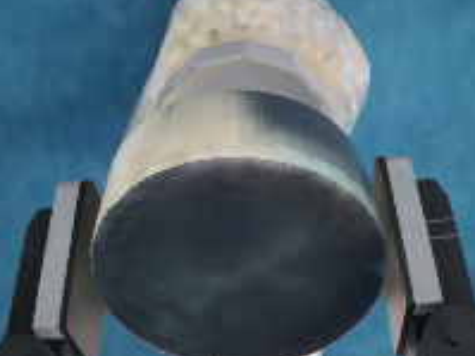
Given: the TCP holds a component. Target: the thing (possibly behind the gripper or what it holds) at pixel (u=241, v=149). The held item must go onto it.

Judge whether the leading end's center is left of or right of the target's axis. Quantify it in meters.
0.0004 m left
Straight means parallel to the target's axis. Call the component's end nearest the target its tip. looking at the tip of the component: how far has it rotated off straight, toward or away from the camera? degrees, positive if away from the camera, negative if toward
-14°
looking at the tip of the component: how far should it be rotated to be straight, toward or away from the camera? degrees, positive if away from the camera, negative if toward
+14°
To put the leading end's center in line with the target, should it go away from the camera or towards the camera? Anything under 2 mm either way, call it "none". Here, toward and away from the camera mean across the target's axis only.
none
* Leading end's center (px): (238, 204)
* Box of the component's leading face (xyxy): [107, 89, 369, 295]
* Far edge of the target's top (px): (238, 236)
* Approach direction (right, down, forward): [-0.01, -0.31, 0.95]
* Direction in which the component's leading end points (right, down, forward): [-0.03, -0.54, 0.84]
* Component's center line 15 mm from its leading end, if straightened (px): (237, 233)
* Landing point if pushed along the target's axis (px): (240, 147)
